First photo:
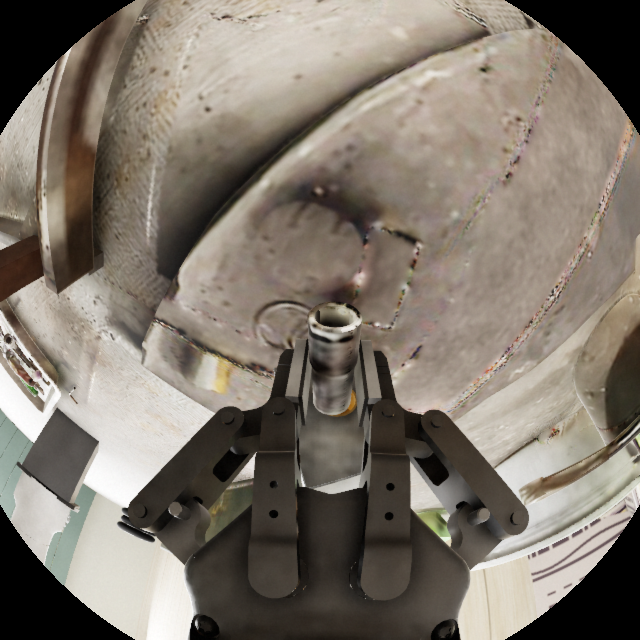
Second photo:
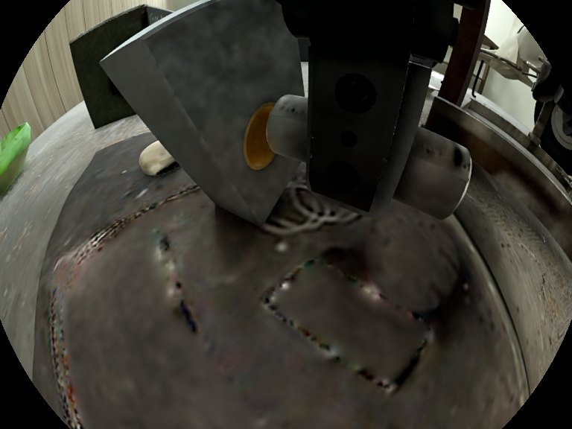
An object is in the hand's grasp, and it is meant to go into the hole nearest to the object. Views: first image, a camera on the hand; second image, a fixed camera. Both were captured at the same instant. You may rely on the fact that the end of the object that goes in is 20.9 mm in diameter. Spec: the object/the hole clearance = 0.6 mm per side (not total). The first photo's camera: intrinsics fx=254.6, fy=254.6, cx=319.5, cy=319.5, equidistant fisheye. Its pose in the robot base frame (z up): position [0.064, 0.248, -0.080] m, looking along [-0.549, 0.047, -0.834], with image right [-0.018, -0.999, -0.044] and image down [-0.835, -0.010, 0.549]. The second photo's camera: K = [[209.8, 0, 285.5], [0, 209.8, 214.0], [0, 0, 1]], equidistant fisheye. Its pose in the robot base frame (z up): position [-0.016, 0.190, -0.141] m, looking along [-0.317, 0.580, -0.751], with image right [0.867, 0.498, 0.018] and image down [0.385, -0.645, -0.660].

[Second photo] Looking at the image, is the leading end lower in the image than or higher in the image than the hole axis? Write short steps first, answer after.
Leading end at (281, 123), hole at (266, 136)
Gap along the axis ≈ 4.6 mm
Pushed straight in, it lands at (270, 121)
Its miss has a component of 16.2 px toward the top of the picture
Scale that way ≈ 2.79 px/mm
Offset = 16.2 / 2.79 = 5.8 mm
Final answer: higher
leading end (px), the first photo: (331, 401)
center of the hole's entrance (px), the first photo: (336, 399)
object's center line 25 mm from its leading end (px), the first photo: (332, 370)
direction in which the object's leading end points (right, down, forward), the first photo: [0.01, 0.82, 0.57]
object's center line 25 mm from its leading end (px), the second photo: (353, 143)
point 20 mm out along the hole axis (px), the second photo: (318, 152)
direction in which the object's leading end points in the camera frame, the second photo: [-0.86, -0.38, 0.34]
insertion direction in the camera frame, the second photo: [-0.87, -0.38, 0.32]
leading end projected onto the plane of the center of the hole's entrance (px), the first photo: (331, 406)
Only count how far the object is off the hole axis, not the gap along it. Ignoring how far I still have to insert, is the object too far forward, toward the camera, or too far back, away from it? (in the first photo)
It's too far forward.
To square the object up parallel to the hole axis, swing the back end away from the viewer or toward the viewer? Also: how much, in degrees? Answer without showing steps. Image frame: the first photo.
1 degree away
